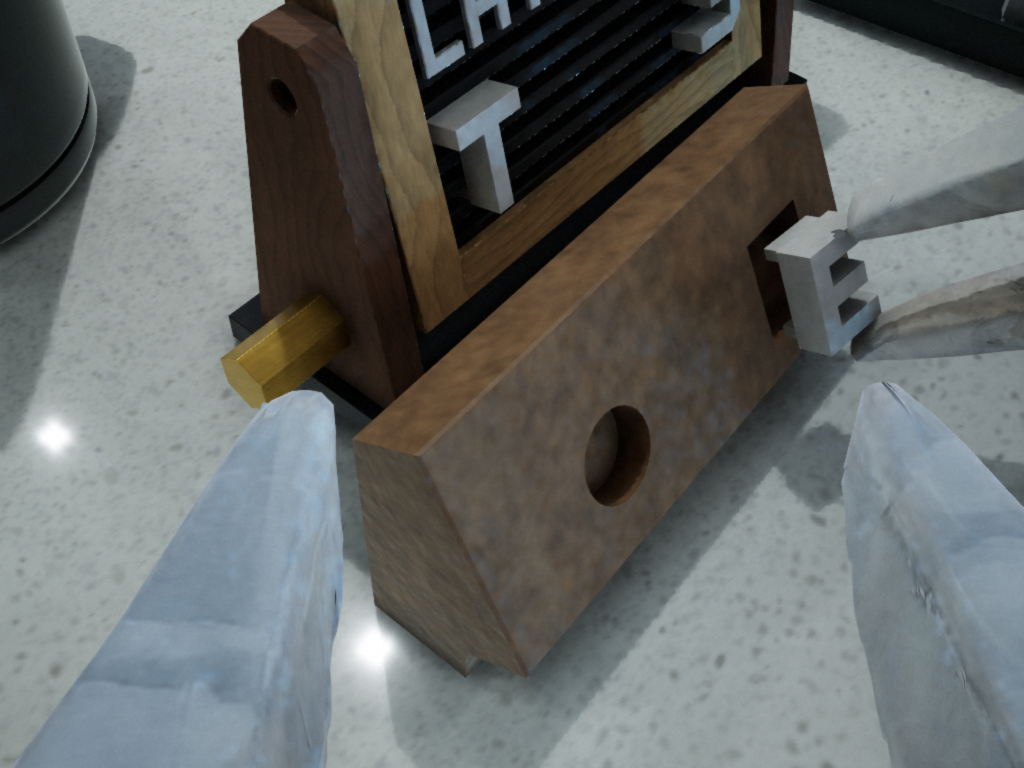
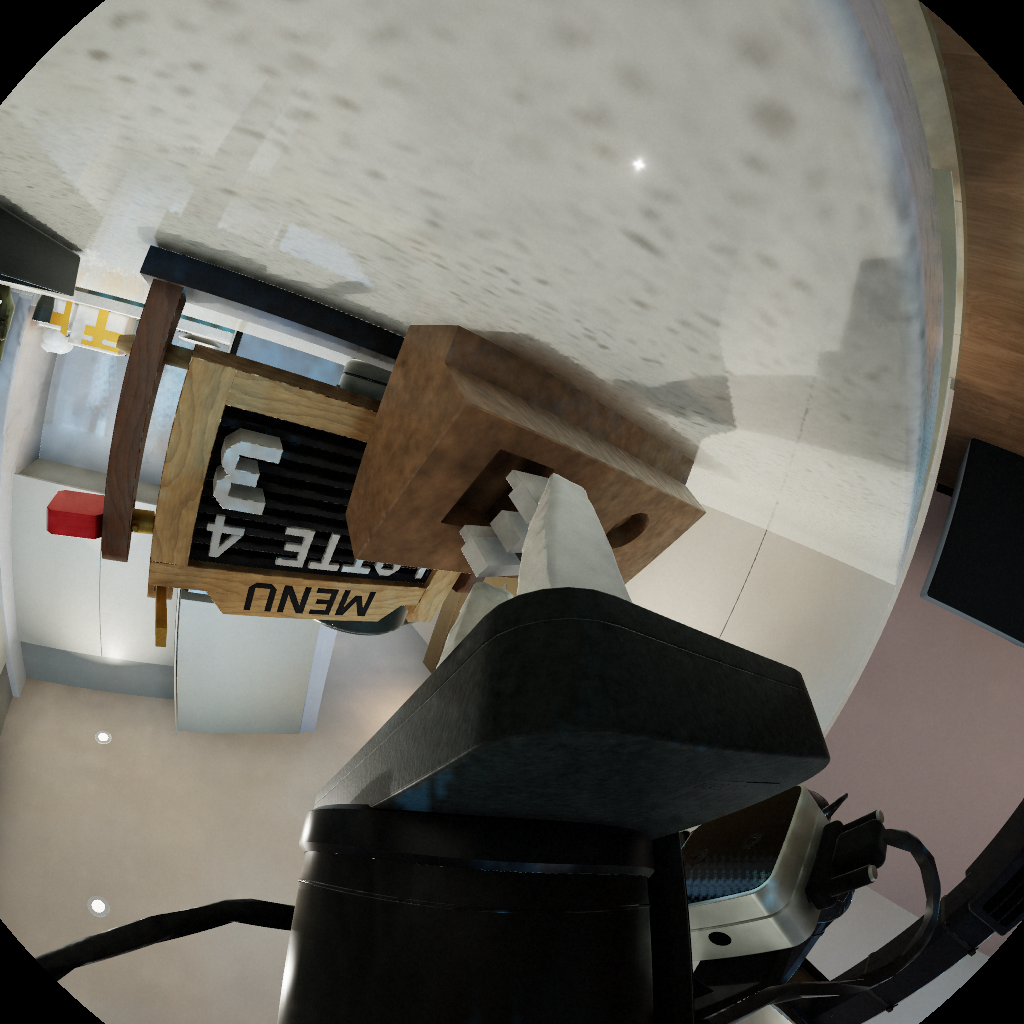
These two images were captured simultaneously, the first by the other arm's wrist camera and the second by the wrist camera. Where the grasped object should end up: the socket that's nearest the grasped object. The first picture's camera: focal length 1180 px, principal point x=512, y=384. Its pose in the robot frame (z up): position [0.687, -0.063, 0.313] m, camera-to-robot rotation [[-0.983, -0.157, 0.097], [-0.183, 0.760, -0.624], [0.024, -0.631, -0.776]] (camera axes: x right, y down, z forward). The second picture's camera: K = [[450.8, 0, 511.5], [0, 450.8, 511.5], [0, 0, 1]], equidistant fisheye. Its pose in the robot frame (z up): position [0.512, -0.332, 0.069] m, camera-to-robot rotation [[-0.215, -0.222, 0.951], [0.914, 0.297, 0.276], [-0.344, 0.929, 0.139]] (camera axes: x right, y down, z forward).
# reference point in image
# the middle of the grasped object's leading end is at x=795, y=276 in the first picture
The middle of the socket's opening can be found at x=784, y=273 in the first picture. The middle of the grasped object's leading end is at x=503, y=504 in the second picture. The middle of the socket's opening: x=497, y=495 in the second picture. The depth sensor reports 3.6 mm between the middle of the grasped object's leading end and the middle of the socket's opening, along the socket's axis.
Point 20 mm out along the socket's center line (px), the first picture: x=851, y=279
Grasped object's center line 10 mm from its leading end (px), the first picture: x=825, y=282
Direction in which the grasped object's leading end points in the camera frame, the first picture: [-0.61, -0.23, 0.76]
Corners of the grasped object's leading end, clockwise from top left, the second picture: x=512, y=468, x=548, y=477, x=496, y=533, x=458, y=531
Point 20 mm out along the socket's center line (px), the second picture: x=522, y=544
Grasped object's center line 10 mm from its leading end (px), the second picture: x=519, y=528
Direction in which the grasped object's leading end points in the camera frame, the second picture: [-0.48, -0.74, 0.46]
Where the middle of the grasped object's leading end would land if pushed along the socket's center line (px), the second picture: x=499, y=496
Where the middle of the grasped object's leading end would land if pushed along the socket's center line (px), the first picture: x=783, y=275

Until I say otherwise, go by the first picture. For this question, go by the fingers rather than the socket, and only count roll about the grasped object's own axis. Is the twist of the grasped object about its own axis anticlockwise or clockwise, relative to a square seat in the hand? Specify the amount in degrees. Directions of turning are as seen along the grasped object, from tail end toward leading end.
9 degrees clockwise

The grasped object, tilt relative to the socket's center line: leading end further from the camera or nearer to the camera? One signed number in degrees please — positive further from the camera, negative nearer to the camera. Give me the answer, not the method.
7

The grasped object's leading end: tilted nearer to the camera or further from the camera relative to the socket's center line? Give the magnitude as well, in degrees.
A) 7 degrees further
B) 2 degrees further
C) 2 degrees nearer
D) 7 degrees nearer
A

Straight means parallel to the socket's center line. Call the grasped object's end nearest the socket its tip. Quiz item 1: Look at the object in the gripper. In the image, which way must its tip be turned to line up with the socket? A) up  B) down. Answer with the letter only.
B

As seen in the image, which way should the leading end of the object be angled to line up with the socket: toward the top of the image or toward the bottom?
bottom
